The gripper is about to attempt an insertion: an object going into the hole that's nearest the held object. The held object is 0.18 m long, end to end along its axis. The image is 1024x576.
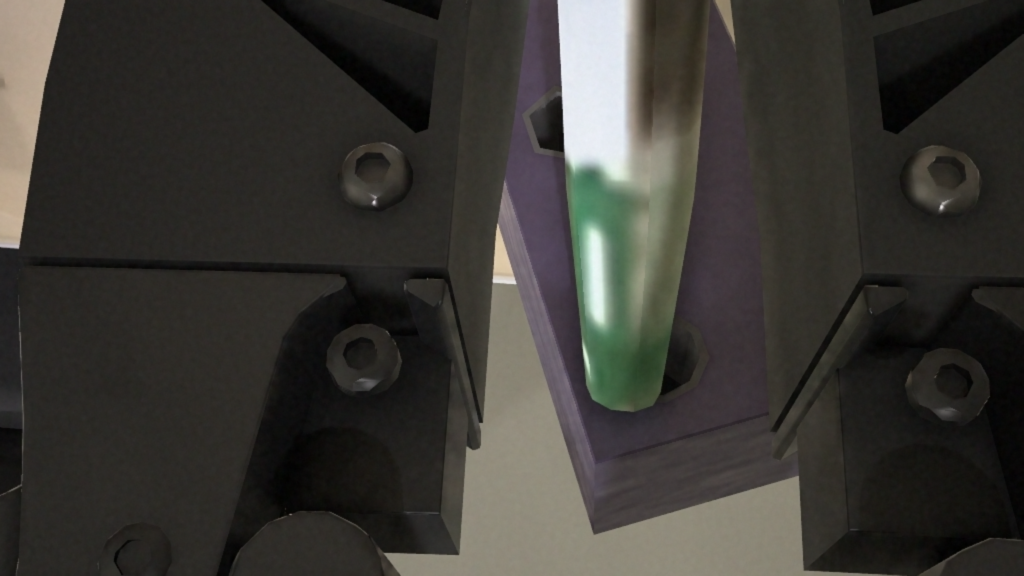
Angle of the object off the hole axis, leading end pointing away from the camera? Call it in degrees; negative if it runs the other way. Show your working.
If it were straight, the object would be seen about 20° from end-on
It's seen about 44° from end-on
Its back end leans 44 - 20 = 24° away from the camera, so its leading end points towards the camera
=> -24
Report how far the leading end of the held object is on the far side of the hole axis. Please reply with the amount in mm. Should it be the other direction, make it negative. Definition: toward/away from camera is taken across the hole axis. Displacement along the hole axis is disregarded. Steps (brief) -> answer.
Leading end at [623, 392], hole at [650, 355]
Gap along the axis ≈ 2.5 mm
Pushed straight in, it lands at [623, 398]
Its miss has a component of 46.0 px towards the camera
Scale that way ≈ 7.3 px/mm
Offset = 46.0 / 7.3 = 6.3 mm
=> -6.3
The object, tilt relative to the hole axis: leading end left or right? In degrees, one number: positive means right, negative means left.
3
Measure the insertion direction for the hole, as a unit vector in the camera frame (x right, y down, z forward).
[0.06, 0.43, 0.90]
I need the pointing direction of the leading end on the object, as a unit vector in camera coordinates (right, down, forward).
[0.05, 0.76, 0.65]
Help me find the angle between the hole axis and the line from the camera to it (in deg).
22
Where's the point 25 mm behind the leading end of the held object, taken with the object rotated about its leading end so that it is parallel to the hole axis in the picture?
[629, 309]
